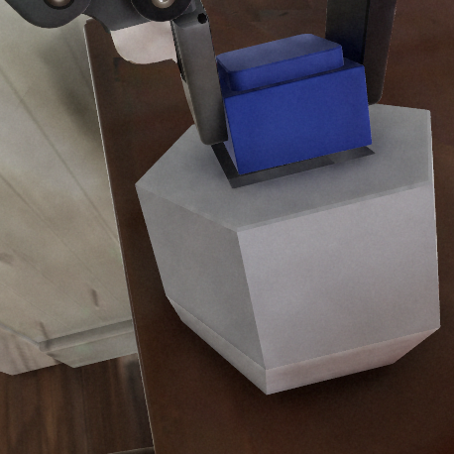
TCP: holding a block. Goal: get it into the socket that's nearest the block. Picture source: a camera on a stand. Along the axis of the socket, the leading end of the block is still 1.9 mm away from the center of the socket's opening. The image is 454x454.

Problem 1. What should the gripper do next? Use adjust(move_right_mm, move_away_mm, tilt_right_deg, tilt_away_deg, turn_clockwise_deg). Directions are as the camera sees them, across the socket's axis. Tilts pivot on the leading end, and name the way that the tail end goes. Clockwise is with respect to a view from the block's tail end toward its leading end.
adjust(-1.6, 0.5, 0, -2, -2)
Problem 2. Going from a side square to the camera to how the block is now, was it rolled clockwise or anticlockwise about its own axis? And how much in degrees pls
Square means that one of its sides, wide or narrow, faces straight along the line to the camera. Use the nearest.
anticlockwise, 12°
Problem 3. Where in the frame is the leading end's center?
(287, 139)
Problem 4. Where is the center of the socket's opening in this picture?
(281, 145)
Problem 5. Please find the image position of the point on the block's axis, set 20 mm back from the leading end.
(274, 65)
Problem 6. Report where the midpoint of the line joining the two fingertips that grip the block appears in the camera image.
(278, 102)
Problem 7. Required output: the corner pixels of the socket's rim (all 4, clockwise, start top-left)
(208, 140), (320, 112), (376, 153), (232, 189)
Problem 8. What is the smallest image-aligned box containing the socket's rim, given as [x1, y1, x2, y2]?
[208, 112, 376, 189]
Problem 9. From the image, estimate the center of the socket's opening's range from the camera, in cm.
13.7 cm
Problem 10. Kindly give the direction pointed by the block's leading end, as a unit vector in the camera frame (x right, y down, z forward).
[0.23, 0.92, 0.31]
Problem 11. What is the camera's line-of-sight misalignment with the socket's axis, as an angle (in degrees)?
67°
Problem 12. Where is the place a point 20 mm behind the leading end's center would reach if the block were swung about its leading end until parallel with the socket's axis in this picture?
(275, 65)
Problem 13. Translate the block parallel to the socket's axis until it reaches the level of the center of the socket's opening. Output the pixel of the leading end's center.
(288, 145)
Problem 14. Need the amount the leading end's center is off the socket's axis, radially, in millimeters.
1.7 mm
